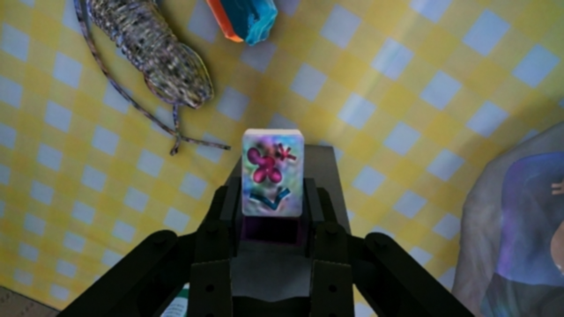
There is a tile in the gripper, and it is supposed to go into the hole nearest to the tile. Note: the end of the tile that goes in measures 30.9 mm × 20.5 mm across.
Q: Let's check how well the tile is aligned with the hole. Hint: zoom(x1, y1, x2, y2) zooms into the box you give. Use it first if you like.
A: zoom(150, 110, 350, 310)
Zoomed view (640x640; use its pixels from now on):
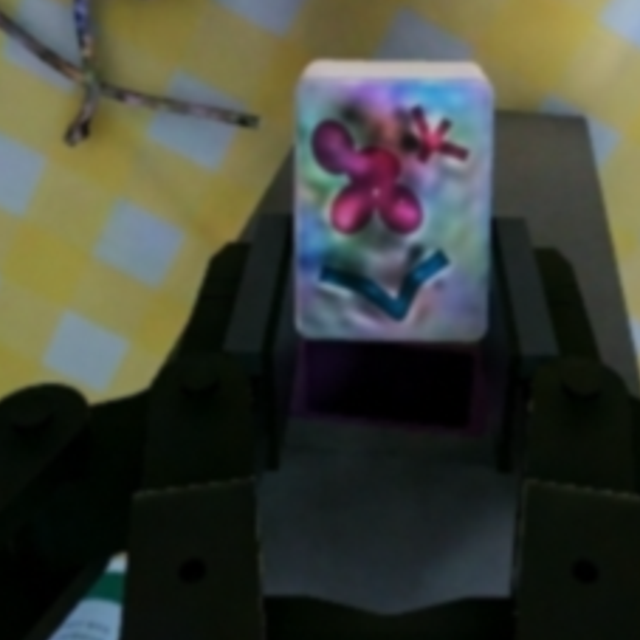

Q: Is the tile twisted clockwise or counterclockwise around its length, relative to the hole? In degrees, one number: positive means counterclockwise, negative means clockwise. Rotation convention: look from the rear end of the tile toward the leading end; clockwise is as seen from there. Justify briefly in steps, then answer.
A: Across its leading end, its midline runs from (301, 316) to (479, 319)
Matched to the hole, that would run from (302, 311) to (480, 324)
So it's rolled about 7° counterclockwise
=> 7

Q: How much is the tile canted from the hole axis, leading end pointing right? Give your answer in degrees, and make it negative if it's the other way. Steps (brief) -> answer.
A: Leading end at (390, 317)
30 mm back along its center line: (396, 145)
If it were straight, that would be at (399, 156)
The difference has a component of 3.8 px left
At about 6.28 px/mm, that's 3.8 / 6.28 = 0.6 mm
Its rear end leans asin(0.6 / 30) = 1° that way, so its leading end points right
=> 1

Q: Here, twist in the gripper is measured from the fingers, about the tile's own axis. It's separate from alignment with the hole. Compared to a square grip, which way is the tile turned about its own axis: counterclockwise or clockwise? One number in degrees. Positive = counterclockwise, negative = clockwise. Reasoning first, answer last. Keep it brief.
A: Across its leading end, its midline runs from (301, 316) to (479, 319)
Square in the fingers, that would run from (301, 315) to (479, 319)
So it's rolled about 0°
=> 0

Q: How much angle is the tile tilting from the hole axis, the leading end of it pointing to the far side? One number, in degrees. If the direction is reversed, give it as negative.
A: -10

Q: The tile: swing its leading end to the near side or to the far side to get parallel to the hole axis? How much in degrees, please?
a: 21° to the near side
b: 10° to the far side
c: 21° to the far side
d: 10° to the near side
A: b

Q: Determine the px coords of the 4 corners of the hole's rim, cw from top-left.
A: (308, 335), (476, 353), (471, 430), (281, 409)

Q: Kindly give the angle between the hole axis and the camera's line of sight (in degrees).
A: 53°

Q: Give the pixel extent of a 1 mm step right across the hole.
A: 5.7

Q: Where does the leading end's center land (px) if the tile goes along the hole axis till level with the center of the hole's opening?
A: (387, 380)
